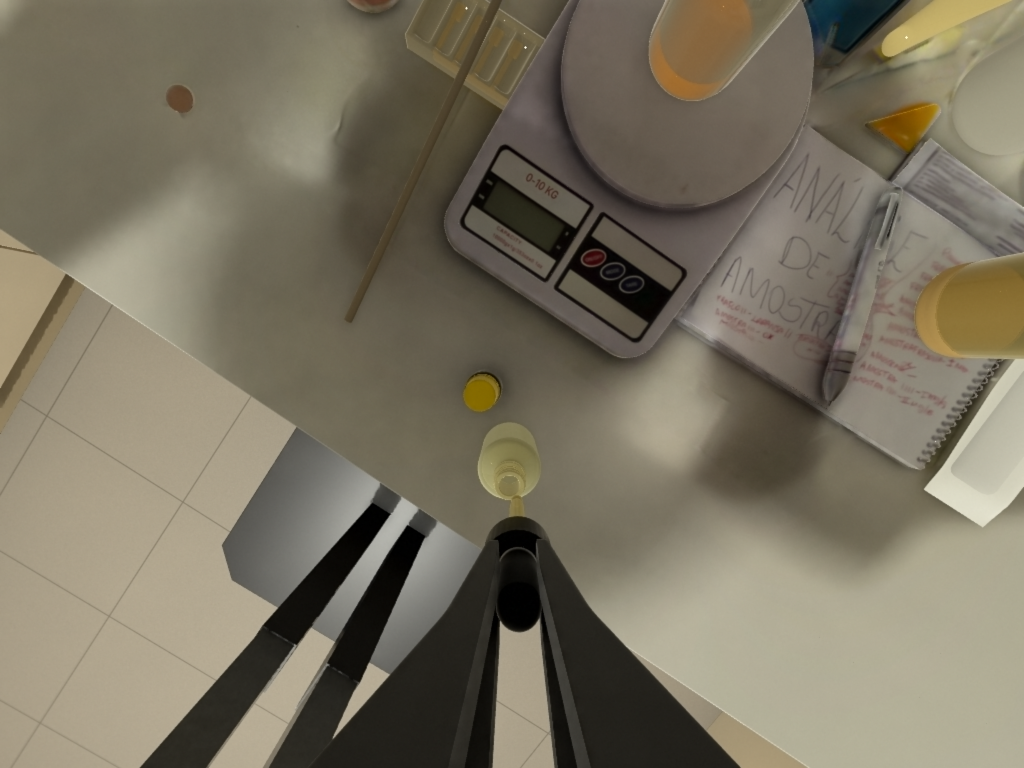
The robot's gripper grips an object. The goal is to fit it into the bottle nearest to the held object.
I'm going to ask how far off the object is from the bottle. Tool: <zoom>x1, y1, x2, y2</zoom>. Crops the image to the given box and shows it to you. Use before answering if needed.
<zoom>450, 450, 550, 550</zoom>
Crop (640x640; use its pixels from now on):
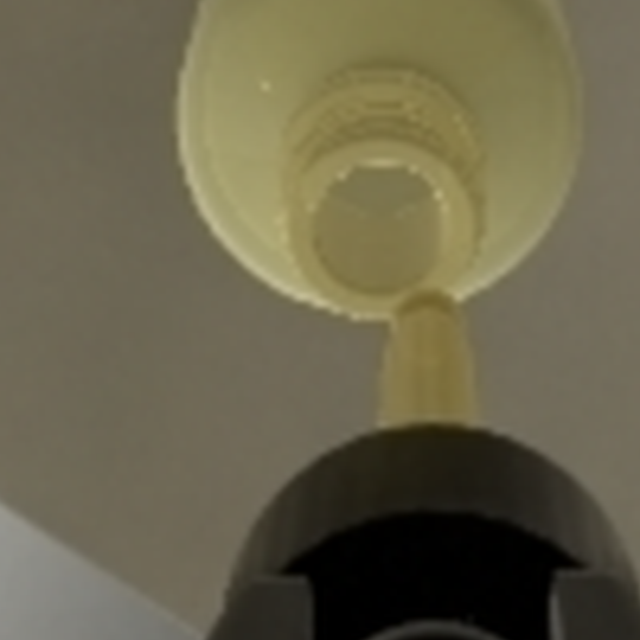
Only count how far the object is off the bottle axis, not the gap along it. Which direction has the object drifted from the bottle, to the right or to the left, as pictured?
It has drifted to the right.
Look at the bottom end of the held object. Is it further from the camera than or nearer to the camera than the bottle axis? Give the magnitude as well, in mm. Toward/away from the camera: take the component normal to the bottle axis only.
further, 4.3 mm
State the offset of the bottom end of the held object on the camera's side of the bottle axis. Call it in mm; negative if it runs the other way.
-4.3
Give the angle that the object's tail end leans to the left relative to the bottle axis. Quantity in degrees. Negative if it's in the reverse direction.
1
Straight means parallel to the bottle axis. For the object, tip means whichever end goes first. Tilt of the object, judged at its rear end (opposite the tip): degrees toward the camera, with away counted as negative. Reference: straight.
9°
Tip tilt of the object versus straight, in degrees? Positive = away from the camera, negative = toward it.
+9°
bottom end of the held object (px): [426, 315]
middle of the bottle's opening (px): [381, 229]
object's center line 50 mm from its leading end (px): [431, 553]
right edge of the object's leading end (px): [461, 314]
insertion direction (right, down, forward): [-0.01, -0.10, 0.99]
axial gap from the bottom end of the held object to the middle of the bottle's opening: 7.7 mm
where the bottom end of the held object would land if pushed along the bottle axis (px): [425, 276]
